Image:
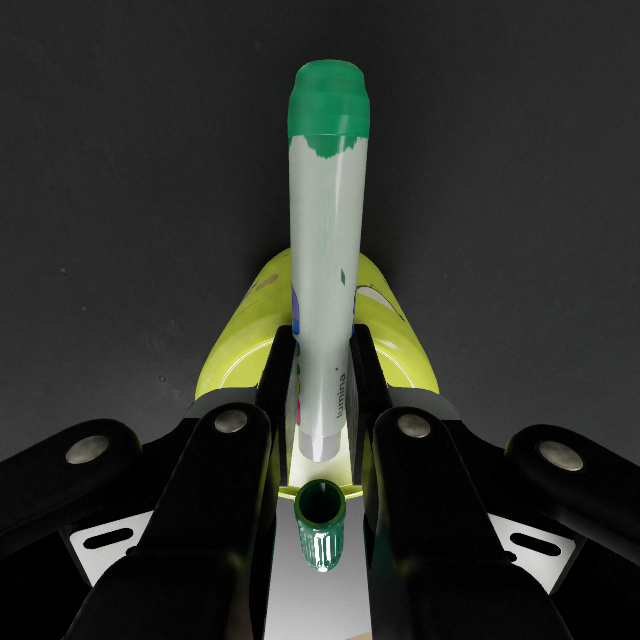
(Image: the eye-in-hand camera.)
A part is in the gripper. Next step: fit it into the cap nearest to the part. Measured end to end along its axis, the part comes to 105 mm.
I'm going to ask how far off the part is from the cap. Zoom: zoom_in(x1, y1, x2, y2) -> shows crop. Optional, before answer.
zoom_in(170, 350, 420, 600)
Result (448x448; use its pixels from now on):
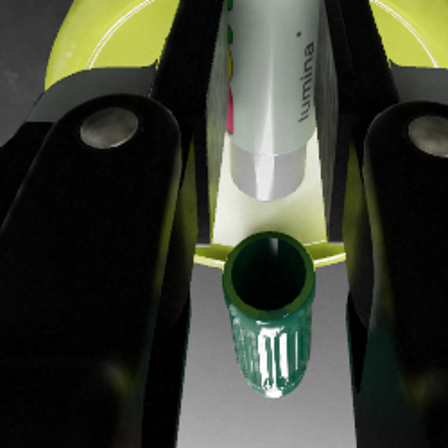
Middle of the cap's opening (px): (268, 272)
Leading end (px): (266, 198)
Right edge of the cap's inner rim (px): (306, 269)
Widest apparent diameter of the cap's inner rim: 75 px
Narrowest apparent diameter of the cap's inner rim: 72 px
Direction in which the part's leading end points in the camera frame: [-0.02, 0.90, 0.43]
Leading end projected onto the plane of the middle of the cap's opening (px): (270, 264)
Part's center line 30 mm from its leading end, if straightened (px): (258, 68)
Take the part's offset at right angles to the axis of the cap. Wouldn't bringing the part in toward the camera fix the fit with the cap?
Yes
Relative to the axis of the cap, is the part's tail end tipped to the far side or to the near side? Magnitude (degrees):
0°
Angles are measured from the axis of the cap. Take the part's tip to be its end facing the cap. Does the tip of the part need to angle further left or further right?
Further right
